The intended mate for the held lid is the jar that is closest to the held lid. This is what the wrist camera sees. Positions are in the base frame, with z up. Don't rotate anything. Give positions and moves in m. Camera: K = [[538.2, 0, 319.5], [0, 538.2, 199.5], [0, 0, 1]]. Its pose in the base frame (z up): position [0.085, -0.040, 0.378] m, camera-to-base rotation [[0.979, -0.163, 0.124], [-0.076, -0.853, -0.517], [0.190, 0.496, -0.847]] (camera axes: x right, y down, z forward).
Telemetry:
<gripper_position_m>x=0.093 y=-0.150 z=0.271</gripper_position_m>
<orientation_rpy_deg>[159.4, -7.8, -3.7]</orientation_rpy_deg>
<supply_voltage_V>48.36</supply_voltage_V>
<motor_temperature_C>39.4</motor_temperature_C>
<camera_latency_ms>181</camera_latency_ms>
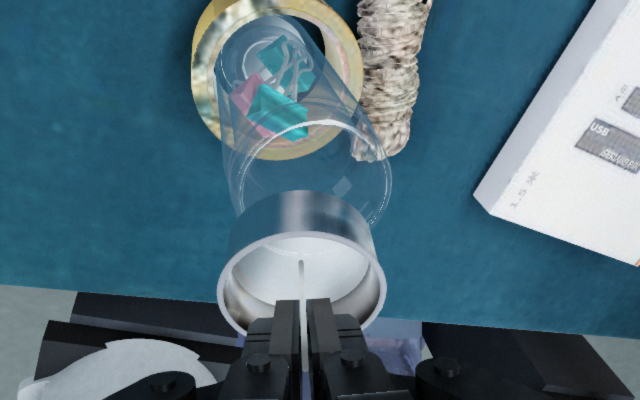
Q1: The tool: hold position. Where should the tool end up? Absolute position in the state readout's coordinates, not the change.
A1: x=0.093 y=-0.150 z=0.271
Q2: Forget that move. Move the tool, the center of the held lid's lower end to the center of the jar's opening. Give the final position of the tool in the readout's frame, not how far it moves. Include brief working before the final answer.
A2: Now at x=0.093 y=-0.150 z=0.271
Move by x=0.011 y=0.002 z=-0.030
x: 0.093 + 0.011 = 0.104
y: -0.150 + 0.002 = -0.148
z: 0.271 - 0.030 = 0.241
=> x=0.104 y=-0.148 z=0.241
